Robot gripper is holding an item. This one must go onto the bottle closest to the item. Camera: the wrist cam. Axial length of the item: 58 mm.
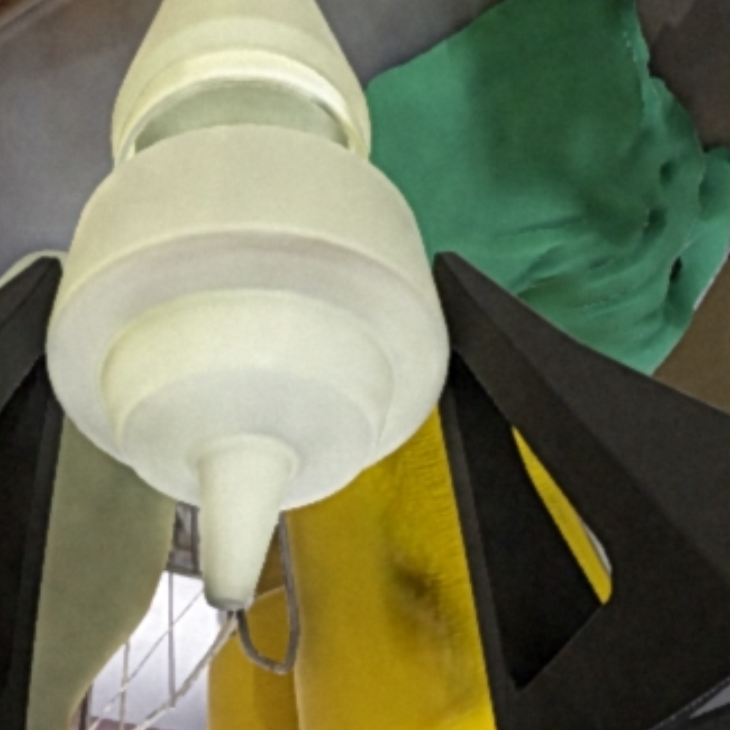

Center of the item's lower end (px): (247, 275)
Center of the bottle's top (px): (242, 198)
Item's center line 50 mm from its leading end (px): (247, 561)
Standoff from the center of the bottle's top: 27.2 mm
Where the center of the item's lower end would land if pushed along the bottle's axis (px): (245, 198)
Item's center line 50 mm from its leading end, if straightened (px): (258, 530)
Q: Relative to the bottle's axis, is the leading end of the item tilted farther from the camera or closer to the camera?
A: Closer
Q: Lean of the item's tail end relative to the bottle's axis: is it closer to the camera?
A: No
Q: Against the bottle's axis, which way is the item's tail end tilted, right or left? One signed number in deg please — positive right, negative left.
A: -1.5
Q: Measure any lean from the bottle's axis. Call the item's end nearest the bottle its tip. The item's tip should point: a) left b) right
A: a
